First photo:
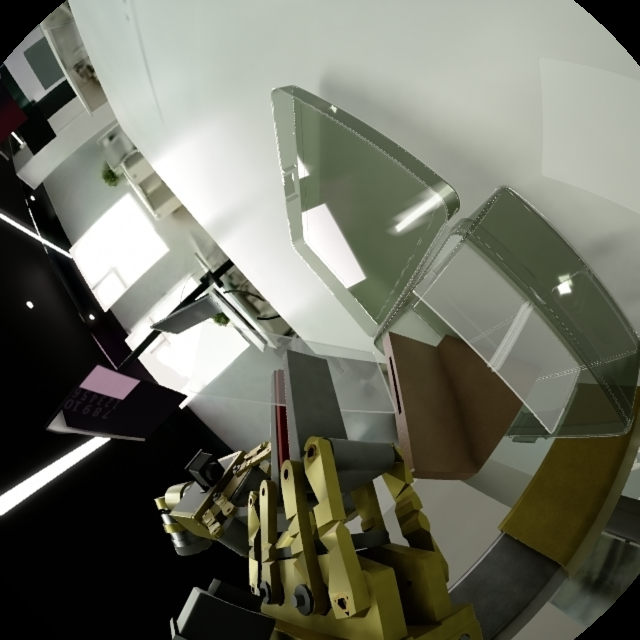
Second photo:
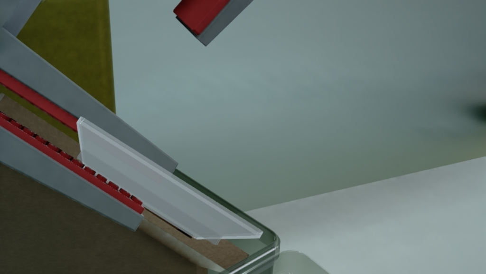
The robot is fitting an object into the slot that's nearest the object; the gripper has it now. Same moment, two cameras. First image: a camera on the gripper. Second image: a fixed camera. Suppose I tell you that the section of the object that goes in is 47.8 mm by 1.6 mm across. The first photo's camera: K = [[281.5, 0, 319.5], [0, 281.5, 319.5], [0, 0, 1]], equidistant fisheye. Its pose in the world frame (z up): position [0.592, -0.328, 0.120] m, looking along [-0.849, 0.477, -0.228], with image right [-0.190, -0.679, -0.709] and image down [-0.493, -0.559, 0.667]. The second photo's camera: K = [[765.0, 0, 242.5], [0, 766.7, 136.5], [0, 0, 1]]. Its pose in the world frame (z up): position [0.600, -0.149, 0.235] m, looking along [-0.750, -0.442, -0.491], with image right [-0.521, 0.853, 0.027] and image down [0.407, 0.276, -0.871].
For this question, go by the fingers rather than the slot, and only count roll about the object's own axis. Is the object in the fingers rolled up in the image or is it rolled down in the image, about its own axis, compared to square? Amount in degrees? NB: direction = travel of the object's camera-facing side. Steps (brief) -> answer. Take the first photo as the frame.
Across its leading end, its midline runs from (373, 352) to (396, 412)
Square in the fingers, that would run from (373, 352) to (396, 412)
So it's rolled about 0°
=> 0°
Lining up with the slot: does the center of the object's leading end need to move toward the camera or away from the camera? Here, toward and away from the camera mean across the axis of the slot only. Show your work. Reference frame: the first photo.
The first photo: leading end at (384, 380), slot at (394, 382)
The second photo: leading end at (141, 202), slot at (140, 201)
Let g be the gap along the axis, d the offset away from the first photo's camera, and s the offset downward in the first photo
s ≈ 0.4 mm
In the first photo it looks 6.8 mm out along the axis: 0.89 g + 0.46 d = 6.8
In the second photo it looks 0.3 mm out along the axis: 0.28 g + 0.92 d - 0.28 s = 0.3
Solving: g = 8.8 mm, d = -2.2 mm
=> away
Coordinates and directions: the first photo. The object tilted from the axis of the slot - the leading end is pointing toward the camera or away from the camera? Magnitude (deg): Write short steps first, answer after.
If it were straight, the object would be seen about 65° from end-on
It's seen about 54° from end-on
Its back end leans 65 - 54 = 11° toward the camera, so its leading end points away from the camera
=> 11° away
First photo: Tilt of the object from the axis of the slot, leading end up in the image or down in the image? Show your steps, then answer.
Leading end at (384, 380)
50 mm back along its center line: (309, 371)
If it were straight, that would be at (307, 359)
The difference has a component of 10.4 px down in the image
At about 1.78 px/mm, that's 10.4 / 1.78 = 5.8 mm
Its back end leans asin(5.8 / 50) = 7° that way, so its leading end points up in the image
=> up
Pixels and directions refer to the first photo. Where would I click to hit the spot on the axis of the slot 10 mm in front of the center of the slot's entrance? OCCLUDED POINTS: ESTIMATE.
(381, 379)
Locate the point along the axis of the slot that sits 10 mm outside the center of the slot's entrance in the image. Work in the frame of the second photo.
(148, 202)
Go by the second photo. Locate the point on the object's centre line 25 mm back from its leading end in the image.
(145, 198)
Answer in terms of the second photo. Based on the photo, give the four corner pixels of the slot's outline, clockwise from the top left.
(87, 162), (195, 232), (191, 238), (83, 169)
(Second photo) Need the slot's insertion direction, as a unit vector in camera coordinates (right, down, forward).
[-0.40, 0.05, 0.92]
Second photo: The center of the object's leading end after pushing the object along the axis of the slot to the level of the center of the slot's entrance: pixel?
(134, 201)
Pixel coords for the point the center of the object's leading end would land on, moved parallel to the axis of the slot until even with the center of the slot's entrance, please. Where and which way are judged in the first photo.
(396, 383)
